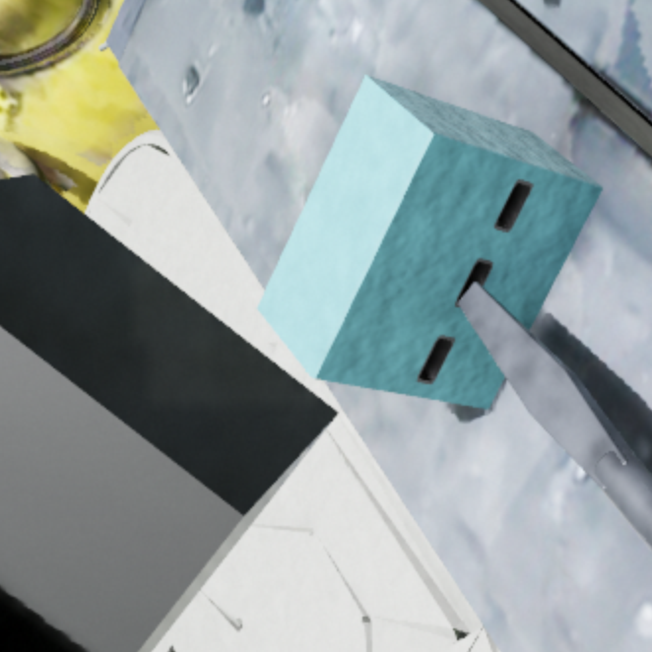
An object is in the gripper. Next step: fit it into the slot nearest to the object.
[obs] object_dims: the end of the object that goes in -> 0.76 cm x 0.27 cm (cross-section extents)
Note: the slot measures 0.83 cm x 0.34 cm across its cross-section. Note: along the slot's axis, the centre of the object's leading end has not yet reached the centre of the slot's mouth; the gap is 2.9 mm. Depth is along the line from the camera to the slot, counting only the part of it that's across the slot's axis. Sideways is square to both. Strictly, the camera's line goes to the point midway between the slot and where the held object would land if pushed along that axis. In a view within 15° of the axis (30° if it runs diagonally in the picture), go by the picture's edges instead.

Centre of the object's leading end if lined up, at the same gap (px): (482, 292)
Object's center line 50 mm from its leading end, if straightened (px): (633, 457)
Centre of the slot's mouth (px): (474, 284)
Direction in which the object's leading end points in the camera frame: [-0.48, -0.51, 0.71]

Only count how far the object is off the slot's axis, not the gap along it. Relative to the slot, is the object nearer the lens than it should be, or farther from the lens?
Nearer

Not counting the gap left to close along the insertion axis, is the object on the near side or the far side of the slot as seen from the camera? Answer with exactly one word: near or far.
near
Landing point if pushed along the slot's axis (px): (459, 284)
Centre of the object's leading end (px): (467, 292)

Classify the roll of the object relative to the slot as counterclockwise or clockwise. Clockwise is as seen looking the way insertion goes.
Clockwise

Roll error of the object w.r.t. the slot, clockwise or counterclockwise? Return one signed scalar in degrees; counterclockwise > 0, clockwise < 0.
-13

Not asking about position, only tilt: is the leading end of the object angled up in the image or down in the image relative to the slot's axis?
Up

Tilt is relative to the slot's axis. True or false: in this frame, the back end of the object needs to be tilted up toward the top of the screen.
True
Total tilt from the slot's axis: 4°
